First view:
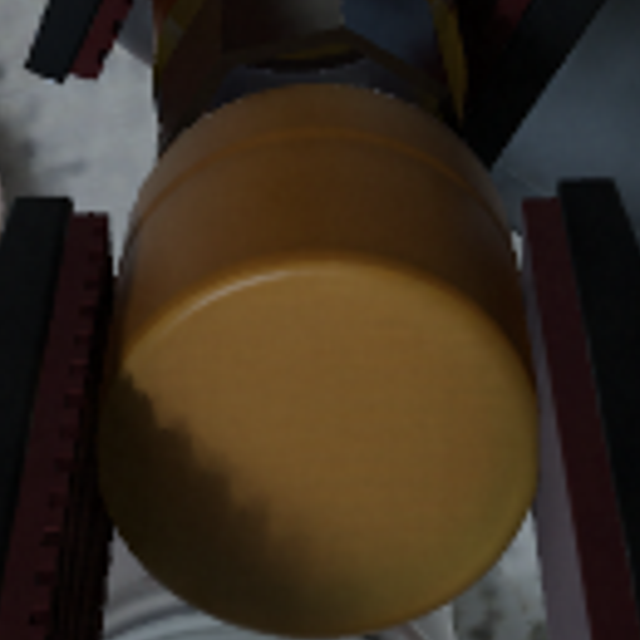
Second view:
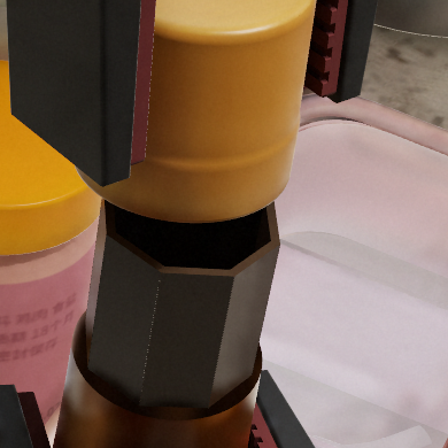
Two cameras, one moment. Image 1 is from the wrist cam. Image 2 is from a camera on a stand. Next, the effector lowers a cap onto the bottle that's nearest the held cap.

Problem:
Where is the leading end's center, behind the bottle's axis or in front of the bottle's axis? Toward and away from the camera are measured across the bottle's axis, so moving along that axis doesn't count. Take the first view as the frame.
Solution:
Behind
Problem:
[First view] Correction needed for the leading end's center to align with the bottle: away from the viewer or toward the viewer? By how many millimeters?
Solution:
Toward, 4.1 mm
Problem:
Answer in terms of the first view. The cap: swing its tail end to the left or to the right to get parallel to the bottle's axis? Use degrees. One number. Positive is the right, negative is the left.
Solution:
1.7
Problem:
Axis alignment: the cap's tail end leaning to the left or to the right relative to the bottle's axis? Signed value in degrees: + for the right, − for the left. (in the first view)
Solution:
-1.7
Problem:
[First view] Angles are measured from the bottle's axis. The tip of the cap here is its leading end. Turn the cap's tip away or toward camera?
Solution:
away
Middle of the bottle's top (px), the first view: (317, 182)
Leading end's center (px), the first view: (319, 257)
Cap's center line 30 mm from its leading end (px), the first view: (320, 444)
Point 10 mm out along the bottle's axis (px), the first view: (320, 222)
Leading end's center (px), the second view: (182, 161)
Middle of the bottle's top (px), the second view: (191, 214)
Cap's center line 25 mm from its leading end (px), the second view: (195, 17)
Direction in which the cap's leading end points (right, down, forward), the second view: [-0.16, 0.78, 0.60]
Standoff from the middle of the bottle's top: 7.4 mm
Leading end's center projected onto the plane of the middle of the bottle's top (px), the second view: (176, 198)
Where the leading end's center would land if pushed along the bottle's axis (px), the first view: (317, 226)
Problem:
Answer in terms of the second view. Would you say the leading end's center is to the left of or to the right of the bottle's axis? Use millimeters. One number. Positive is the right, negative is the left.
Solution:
-2.7
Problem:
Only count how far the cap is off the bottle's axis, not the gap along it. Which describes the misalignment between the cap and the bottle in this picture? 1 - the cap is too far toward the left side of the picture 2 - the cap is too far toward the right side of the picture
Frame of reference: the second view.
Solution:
1
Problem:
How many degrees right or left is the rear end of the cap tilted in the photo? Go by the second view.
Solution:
3.3° left.
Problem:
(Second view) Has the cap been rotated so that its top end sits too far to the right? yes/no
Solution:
no
